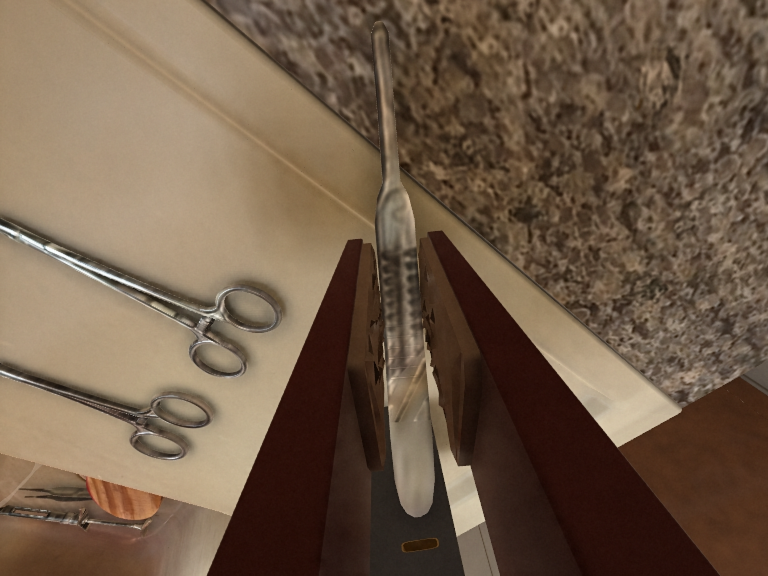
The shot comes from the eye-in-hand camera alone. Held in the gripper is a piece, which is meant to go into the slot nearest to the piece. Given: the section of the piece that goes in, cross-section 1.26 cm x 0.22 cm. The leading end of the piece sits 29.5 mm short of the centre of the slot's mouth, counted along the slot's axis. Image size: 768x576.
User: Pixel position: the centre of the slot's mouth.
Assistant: (420, 545)

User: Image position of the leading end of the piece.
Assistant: (417, 515)

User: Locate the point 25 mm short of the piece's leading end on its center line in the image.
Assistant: (413, 458)

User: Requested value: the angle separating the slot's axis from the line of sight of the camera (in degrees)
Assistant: 19

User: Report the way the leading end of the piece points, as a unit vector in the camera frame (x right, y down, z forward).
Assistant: [0.09, 0.95, 0.31]

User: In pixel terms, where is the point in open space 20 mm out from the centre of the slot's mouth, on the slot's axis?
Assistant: (412, 521)

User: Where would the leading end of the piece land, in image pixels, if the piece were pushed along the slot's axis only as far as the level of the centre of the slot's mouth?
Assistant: (428, 551)

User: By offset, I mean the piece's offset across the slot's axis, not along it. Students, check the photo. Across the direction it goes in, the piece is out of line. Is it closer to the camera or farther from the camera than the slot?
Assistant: Closer

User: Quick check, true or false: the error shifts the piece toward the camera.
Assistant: True

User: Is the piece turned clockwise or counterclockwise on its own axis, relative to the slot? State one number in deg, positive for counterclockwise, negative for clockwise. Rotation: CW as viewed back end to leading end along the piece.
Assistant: -3

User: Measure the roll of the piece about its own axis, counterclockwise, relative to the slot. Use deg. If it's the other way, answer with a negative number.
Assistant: -3

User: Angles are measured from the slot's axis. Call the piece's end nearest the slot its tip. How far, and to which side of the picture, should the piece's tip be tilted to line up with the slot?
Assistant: 10° to the right

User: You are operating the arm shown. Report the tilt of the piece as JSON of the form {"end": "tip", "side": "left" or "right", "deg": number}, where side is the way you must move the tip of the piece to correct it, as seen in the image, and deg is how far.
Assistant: {"end": "tip", "side": "right", "deg": 10}

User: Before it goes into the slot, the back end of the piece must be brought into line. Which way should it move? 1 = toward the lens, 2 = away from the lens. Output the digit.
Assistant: 1

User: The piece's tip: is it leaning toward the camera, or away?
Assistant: toward
